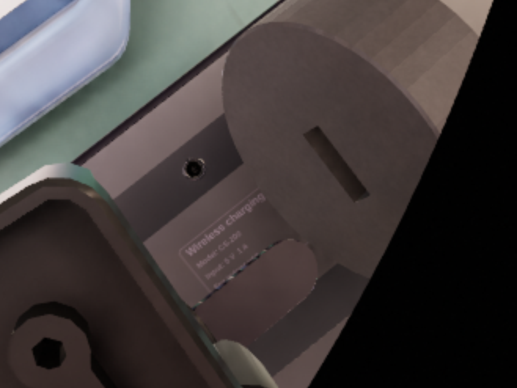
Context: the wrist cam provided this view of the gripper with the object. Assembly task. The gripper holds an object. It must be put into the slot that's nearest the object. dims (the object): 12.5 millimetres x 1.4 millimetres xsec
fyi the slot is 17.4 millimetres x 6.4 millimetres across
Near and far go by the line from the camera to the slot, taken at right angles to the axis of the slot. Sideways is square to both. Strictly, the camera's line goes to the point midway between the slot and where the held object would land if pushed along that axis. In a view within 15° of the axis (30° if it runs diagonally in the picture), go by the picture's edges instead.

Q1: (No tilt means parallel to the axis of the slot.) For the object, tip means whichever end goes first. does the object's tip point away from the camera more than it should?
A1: no
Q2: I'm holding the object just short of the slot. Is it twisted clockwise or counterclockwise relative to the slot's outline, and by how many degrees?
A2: Clockwise, 8.0 degrees.
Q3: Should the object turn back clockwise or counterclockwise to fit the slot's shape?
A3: counterclockwise
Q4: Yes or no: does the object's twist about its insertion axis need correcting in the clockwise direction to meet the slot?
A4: No
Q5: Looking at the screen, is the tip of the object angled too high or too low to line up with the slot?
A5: Too low
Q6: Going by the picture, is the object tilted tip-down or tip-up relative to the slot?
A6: tip-down
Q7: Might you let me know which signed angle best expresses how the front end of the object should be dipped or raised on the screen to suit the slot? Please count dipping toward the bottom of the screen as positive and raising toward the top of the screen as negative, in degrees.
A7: -3.7°
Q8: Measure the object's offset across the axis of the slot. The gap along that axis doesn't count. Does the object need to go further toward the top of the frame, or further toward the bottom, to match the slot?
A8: Further toward the top
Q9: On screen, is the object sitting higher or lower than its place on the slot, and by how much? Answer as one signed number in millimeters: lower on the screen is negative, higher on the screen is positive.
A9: -9.3 mm
